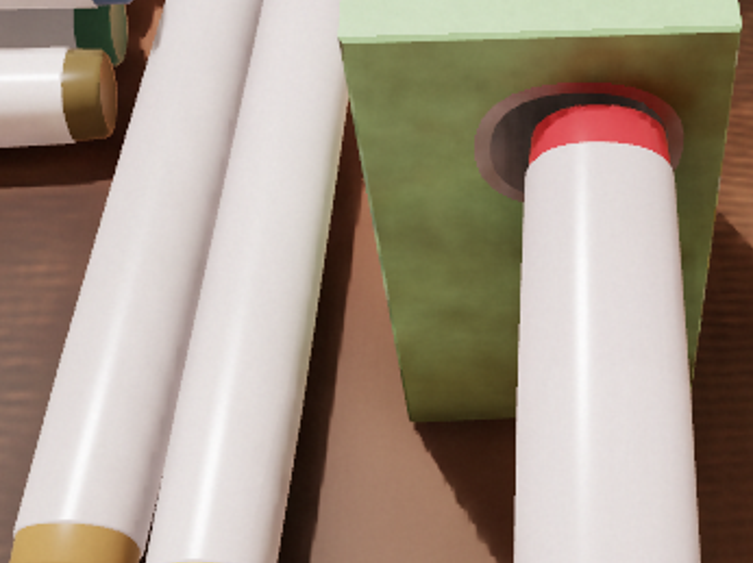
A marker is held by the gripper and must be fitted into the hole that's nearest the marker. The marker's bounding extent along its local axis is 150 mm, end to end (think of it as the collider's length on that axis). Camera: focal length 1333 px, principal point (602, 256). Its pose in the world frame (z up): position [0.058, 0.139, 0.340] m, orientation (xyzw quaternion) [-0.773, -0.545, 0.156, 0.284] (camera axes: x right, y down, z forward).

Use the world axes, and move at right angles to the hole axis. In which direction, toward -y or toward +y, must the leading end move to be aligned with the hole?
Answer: -y
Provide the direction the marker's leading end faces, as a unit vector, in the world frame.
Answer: [-0.94, 0.33, 0.09]
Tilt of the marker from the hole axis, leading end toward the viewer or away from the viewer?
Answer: toward
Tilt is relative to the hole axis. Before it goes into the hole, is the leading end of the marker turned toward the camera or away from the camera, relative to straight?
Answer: toward
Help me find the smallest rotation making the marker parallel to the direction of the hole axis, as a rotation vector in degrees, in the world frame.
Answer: [-2, -5, 2]
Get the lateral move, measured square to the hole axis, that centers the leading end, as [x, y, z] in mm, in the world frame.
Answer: [-0.5, -1.7, -3.6]
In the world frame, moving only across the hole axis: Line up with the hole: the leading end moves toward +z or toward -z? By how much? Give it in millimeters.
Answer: 3.6 mm -z
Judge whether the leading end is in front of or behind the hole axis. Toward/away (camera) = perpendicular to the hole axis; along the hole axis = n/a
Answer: in front
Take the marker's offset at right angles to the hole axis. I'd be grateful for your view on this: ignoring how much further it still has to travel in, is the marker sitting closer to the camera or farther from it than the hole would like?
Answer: closer
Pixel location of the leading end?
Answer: (598, 138)
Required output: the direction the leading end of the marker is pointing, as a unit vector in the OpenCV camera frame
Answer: [-0.02, -0.85, 0.53]
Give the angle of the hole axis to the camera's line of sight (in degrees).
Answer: 48
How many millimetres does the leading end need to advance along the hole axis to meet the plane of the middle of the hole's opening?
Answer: 1.8 mm
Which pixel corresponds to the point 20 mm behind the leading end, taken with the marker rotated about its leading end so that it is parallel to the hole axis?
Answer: (612, 291)
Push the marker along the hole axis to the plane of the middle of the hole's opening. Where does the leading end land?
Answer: (597, 125)
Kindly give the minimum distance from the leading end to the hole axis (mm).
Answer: 4.0
